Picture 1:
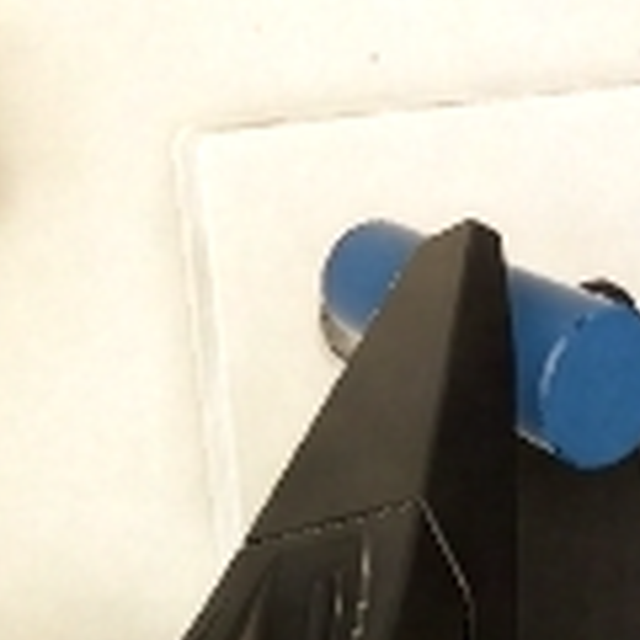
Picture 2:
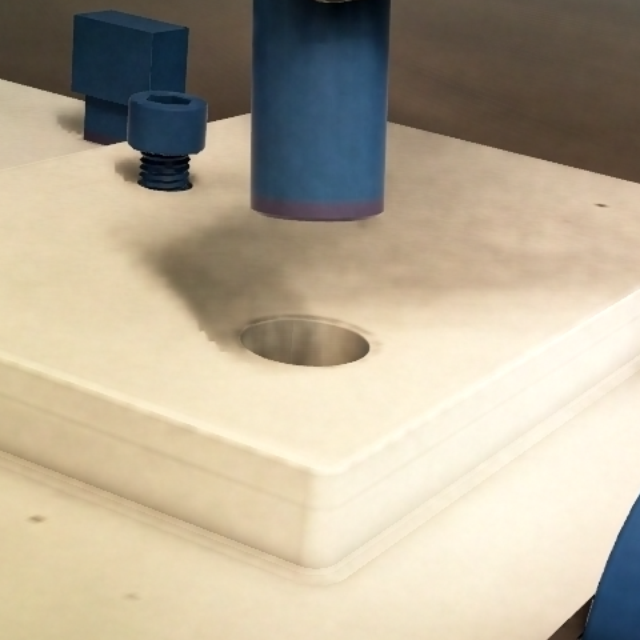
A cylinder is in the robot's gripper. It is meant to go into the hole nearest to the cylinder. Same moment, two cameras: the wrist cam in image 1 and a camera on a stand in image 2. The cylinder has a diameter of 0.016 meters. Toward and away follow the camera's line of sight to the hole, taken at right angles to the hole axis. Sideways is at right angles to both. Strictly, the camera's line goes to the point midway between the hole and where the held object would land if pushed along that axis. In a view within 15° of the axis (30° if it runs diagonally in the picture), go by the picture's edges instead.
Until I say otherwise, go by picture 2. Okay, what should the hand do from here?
Tilt the cylinder's back end 4° to the right and 8° toward the viewer, pivoting on its leading end. Move the cylinder 12.2 mm away from the viewer. Then push it straight in.
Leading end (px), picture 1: x=373, y=277
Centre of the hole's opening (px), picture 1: x=373, y=314
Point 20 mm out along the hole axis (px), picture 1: x=421, y=341
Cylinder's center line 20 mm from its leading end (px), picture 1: x=451, y=313
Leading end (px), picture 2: x=317, y=212
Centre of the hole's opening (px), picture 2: x=305, y=341
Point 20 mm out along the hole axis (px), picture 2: x=318, y=195
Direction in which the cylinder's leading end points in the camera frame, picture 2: [-0.05, 0.98, 0.19]
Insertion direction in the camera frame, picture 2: [-0.13, 0.94, 0.32]
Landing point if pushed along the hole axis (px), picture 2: x=302, y=376
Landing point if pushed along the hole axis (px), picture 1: x=326, y=255

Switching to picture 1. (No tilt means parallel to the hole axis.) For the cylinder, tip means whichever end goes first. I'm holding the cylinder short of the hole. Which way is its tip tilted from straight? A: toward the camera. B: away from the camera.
A

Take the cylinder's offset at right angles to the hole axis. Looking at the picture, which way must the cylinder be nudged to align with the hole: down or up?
Down
